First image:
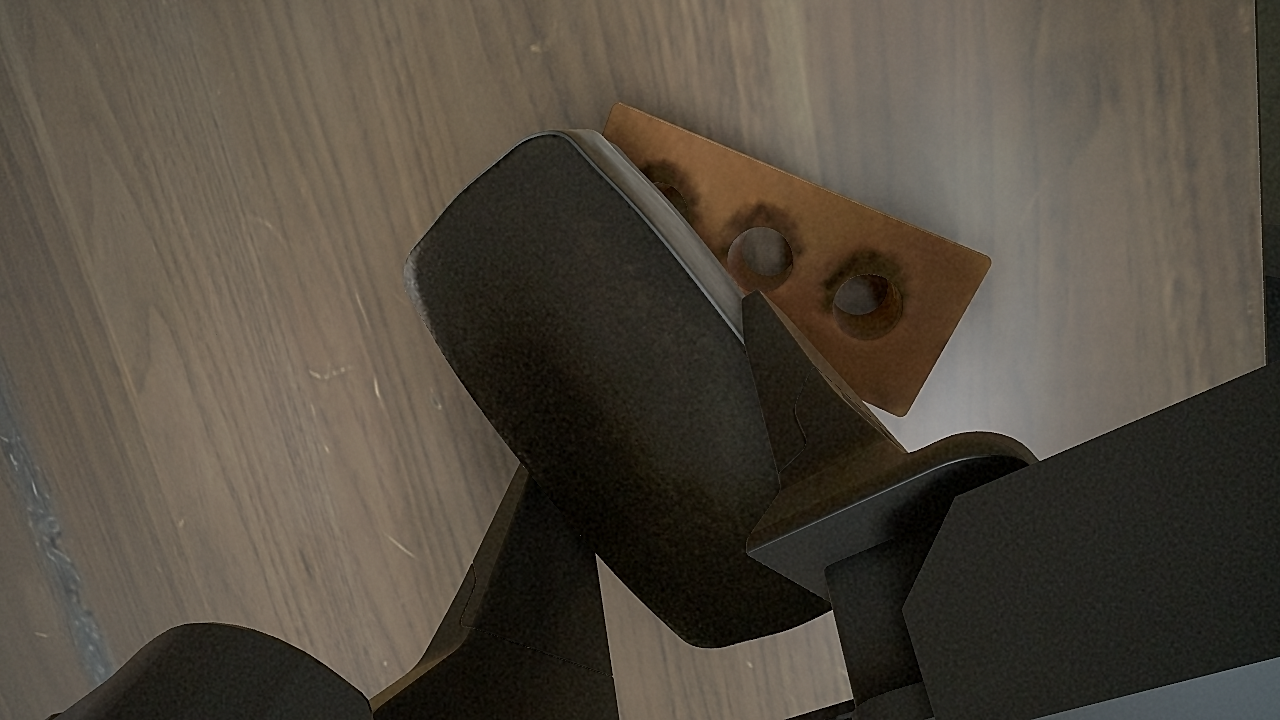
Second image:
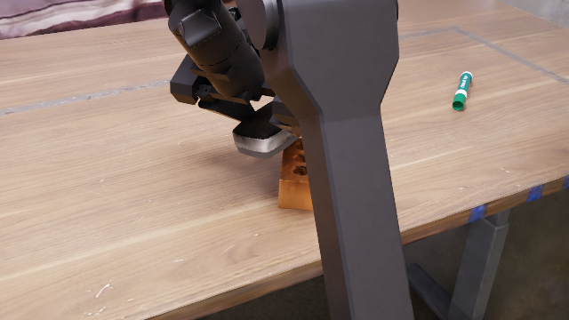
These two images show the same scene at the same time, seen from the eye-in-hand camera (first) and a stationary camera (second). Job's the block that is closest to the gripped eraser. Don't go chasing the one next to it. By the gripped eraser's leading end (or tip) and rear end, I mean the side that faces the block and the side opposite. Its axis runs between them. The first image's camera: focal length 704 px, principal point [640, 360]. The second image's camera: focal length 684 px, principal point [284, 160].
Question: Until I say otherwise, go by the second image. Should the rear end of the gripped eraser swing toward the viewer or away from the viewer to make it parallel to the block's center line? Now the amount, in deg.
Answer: 2 deg toward

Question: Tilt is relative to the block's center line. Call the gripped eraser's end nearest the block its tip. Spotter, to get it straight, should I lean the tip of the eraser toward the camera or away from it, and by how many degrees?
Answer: Away from the camera, 2°

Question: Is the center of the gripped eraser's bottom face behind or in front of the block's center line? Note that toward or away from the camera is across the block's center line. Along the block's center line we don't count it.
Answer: Behind

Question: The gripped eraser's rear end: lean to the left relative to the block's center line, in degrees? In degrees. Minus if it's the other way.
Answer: 10

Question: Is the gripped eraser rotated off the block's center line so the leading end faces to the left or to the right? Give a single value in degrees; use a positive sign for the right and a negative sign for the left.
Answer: 10

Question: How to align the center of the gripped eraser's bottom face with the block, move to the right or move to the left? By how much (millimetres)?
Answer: 29.5 mm right

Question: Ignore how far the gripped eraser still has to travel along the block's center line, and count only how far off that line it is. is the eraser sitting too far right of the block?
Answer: no

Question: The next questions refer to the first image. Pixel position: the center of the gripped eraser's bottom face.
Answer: [669, 371]

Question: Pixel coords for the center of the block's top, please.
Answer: [759, 260]

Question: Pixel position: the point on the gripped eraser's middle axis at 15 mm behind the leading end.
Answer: [649, 397]

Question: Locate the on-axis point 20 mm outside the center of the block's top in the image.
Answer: [752, 269]

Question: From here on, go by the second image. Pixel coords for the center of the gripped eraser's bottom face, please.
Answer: [277, 136]

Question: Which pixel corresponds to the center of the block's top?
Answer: [300, 158]

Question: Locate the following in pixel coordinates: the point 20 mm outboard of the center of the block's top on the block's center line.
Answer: [302, 143]

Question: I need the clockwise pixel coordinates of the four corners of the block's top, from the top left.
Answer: [284, 136], [320, 139], [319, 183], [279, 179]

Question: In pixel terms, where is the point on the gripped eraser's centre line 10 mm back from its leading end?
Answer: [276, 128]

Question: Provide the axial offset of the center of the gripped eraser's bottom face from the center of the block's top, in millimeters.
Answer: 23.0

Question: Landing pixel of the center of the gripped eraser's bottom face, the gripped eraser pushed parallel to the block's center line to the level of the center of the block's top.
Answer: [276, 153]

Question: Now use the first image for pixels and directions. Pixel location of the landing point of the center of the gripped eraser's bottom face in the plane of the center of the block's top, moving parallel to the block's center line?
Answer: [686, 350]
